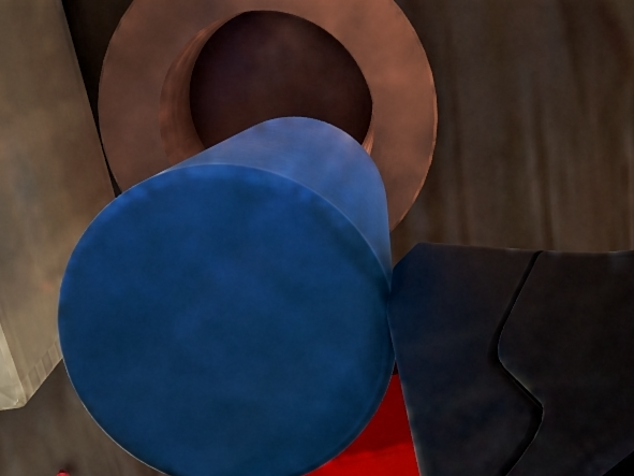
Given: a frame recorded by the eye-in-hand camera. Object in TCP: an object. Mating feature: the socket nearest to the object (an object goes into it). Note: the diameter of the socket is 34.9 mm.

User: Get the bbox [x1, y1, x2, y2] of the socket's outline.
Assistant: [158, 10, 374, 226]
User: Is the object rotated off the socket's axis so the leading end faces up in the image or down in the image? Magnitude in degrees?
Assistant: down, 6°
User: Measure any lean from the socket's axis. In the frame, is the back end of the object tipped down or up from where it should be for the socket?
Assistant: up
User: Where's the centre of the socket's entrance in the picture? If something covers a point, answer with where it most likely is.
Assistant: [266, 124]
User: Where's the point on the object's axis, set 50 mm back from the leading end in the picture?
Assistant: [241, 300]
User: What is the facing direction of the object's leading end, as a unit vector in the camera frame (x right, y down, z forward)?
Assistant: [0.06, -0.24, 0.97]
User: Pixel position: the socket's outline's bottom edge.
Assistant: [269, 227]
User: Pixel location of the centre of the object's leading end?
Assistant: [295, 208]
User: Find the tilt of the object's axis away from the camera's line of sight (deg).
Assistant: 12°
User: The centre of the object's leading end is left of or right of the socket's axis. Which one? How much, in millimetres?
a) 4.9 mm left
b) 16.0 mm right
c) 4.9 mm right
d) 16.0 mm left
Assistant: c
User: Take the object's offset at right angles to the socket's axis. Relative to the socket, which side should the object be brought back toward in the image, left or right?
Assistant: Left
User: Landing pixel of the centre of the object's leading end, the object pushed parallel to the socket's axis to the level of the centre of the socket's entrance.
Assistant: [297, 202]
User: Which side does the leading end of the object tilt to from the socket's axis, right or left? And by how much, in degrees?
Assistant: right, 1°
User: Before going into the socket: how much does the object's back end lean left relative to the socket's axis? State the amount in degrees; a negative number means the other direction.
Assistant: 1
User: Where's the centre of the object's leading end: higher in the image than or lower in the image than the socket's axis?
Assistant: lower
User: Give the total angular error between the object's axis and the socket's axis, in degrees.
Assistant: 6°
